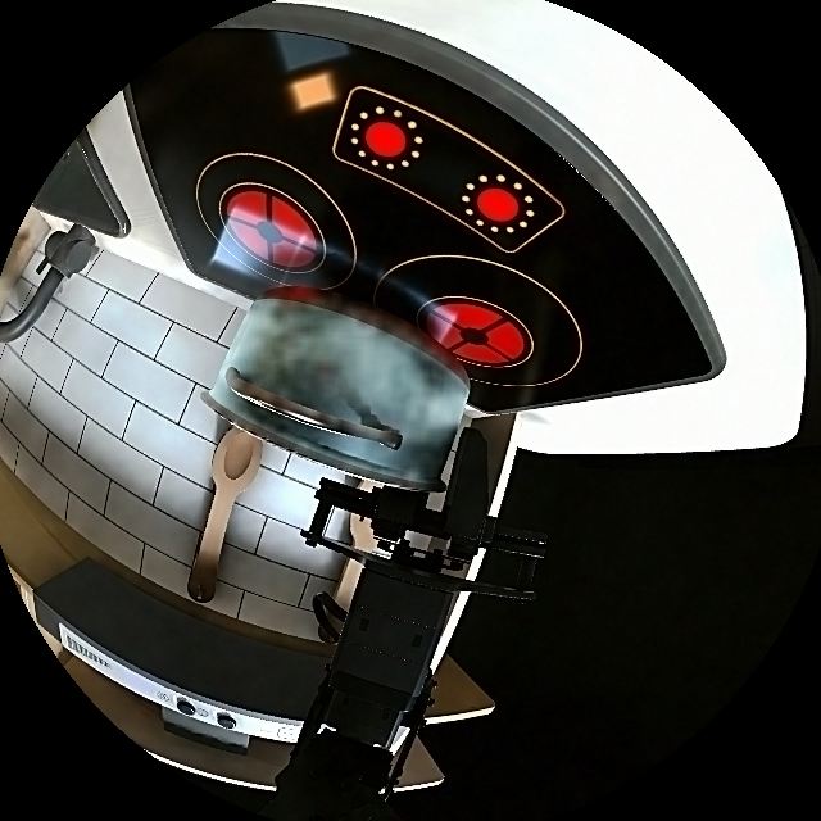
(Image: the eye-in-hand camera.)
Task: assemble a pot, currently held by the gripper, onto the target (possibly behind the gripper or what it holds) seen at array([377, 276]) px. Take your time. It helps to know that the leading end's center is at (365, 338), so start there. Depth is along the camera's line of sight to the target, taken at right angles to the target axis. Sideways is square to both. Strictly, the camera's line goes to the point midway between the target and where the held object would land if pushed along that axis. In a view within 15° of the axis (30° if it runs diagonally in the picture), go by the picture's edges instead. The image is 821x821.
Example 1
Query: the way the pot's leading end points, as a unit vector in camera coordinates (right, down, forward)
[0.36, -0.93, 0.08]
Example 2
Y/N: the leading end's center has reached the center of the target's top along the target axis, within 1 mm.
No
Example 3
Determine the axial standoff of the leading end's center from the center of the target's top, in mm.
21.0
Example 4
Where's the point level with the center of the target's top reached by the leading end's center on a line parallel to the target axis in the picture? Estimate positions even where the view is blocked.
(381, 304)
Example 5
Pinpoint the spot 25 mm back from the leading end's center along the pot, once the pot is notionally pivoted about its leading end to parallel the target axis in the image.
(344, 384)
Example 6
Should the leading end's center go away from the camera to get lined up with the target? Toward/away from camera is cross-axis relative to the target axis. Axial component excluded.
No
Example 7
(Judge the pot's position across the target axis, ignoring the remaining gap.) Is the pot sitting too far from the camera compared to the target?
Yes
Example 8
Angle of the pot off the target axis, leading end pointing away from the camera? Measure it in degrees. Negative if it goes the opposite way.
-9
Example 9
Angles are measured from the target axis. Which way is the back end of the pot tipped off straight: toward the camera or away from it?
The back end is tipped away from the camera.
